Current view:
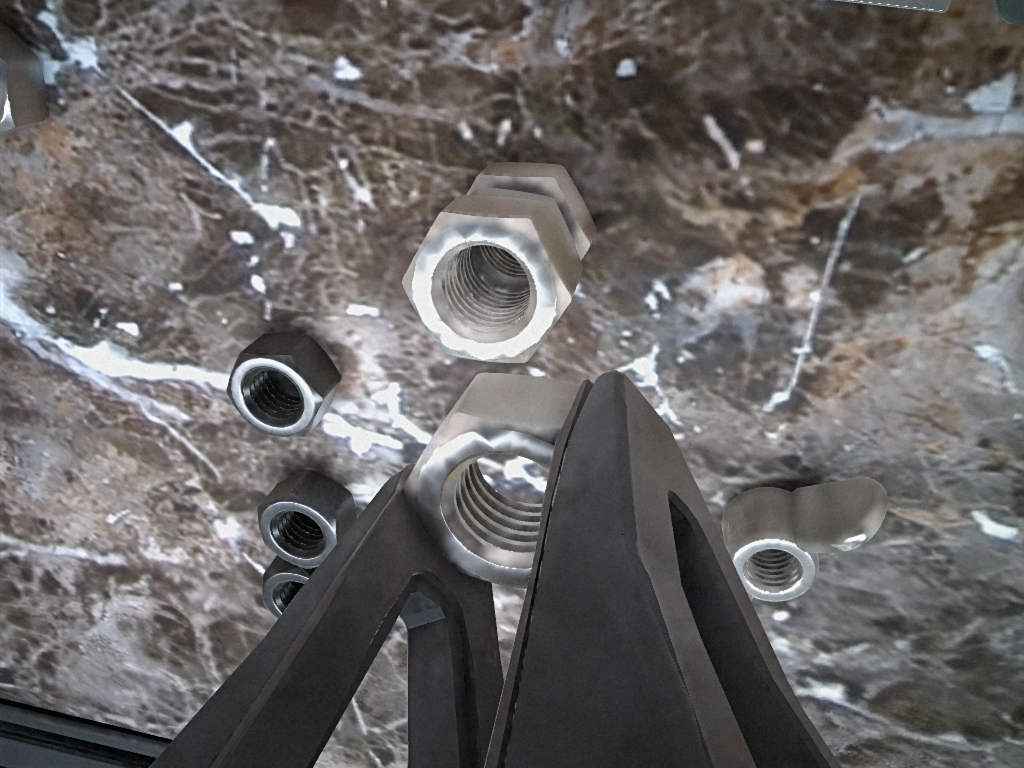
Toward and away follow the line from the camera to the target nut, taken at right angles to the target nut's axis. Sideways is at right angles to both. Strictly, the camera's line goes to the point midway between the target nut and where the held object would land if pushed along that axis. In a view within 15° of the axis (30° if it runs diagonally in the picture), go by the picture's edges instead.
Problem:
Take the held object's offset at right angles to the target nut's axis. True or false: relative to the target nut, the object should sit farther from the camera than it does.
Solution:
False

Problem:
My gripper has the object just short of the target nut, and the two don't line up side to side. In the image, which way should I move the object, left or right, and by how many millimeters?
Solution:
Left, 16 mm

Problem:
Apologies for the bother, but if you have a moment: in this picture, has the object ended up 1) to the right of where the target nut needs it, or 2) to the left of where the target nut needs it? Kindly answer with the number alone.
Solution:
1
